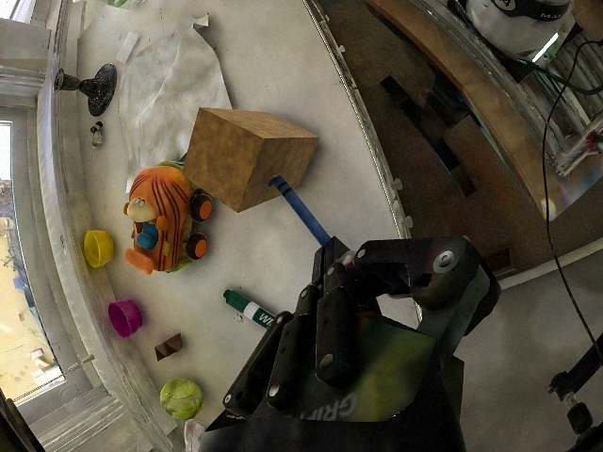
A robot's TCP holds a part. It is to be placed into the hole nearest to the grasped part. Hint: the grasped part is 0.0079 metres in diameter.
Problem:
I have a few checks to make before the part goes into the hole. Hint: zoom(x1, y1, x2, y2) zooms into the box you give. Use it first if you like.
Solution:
zoom(230, 130, 330, 230)
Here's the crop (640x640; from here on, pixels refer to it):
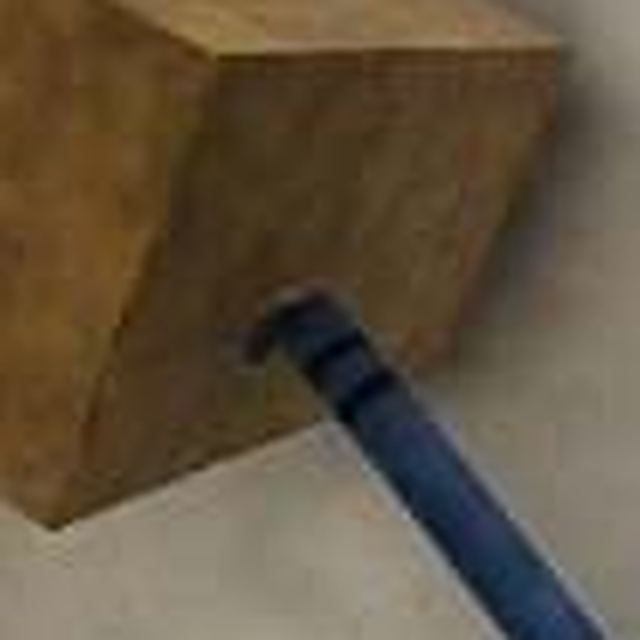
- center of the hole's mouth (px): [267, 334]
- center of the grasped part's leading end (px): [301, 313]
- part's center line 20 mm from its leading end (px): [410, 452]
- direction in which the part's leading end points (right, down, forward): [-0.59, -0.77, 0.25]
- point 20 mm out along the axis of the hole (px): [415, 421]
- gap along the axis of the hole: 4.8 mm
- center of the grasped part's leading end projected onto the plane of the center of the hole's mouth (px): [266, 293]
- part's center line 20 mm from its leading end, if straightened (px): [456, 404]
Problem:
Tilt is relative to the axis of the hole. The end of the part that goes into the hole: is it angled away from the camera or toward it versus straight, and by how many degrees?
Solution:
Away from the camera, 4°
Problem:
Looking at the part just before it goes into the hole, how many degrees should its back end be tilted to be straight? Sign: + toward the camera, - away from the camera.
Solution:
-4°
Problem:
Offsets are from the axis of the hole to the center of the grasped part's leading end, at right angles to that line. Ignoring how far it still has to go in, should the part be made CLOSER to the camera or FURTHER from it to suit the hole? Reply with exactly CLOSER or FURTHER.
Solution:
FURTHER
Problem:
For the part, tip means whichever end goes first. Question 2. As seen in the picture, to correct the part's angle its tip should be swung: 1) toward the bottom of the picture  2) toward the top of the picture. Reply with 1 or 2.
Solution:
1
